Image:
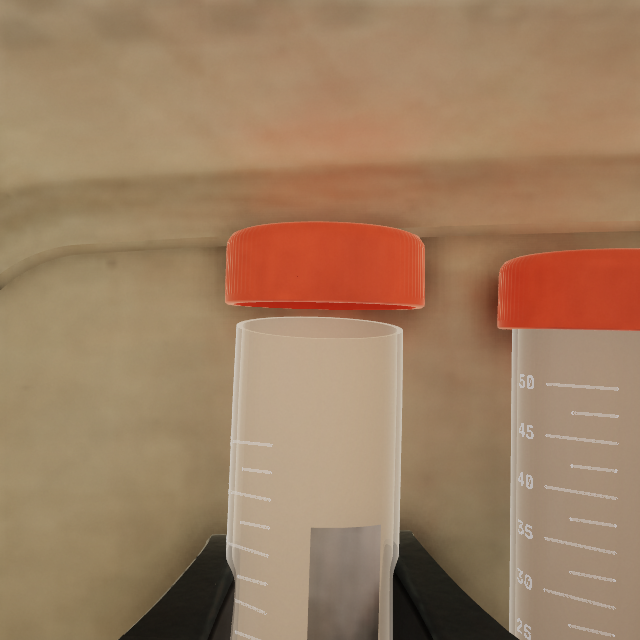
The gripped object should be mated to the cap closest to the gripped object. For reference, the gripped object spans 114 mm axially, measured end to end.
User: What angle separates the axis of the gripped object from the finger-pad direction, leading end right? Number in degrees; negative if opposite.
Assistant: 0

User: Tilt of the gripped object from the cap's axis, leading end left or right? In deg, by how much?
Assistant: 1 degree right

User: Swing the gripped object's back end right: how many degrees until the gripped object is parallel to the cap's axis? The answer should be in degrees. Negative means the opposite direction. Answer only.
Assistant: +1

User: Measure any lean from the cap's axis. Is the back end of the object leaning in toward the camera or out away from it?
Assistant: toward

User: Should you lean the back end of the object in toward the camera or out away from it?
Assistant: away

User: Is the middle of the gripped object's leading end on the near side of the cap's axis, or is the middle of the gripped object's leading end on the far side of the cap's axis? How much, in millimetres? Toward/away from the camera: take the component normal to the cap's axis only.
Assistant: Unclear from this view: somewhere between 6.0 mm to the near side and 13.0 mm to the far side. I'd look again from closer, or from another side.
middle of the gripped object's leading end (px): (319, 329)
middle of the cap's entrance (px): (324, 306)
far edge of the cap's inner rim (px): (324, 309)
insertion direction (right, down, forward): [0.02, -1.00, 0.02]
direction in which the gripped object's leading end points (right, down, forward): [0.03, -0.99, 0.14]
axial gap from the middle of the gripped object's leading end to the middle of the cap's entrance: 4.1 mm
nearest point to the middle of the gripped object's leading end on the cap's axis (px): (324, 329)
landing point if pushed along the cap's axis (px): (320, 306)
